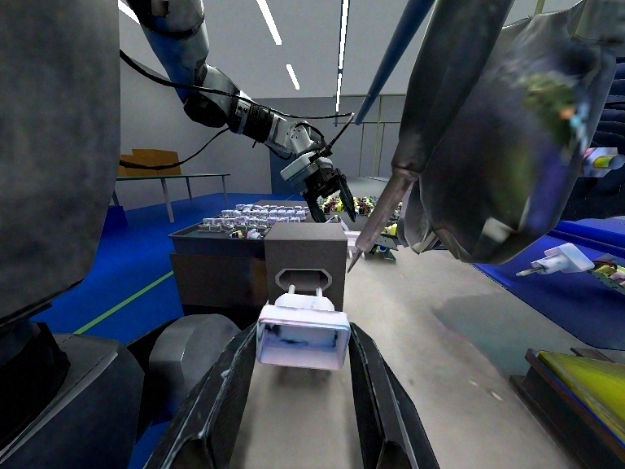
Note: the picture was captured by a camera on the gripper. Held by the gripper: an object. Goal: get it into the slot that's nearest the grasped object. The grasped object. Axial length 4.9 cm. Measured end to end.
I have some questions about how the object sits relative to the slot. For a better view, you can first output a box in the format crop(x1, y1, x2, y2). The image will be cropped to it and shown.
crop(270, 240, 400, 370)
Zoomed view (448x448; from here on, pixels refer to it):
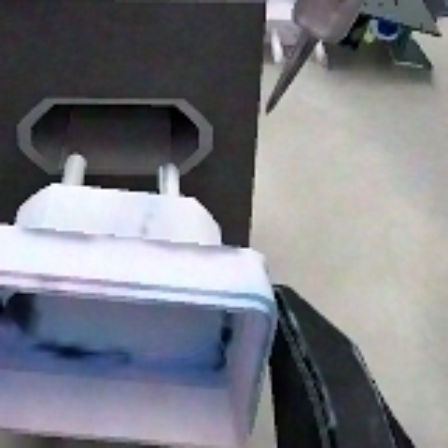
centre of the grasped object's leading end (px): [122, 162]
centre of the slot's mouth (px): [115, 137]
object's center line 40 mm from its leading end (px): [112, 320]
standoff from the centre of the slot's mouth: 9.4 mm
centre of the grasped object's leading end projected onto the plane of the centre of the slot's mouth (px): [124, 137]
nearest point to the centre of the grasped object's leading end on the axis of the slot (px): [112, 162]
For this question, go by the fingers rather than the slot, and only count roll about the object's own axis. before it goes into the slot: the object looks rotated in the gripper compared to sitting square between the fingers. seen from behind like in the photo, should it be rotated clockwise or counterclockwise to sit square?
counterclockwise
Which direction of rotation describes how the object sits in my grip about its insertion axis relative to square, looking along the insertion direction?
Clockwise
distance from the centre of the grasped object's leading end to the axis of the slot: 2.0 mm
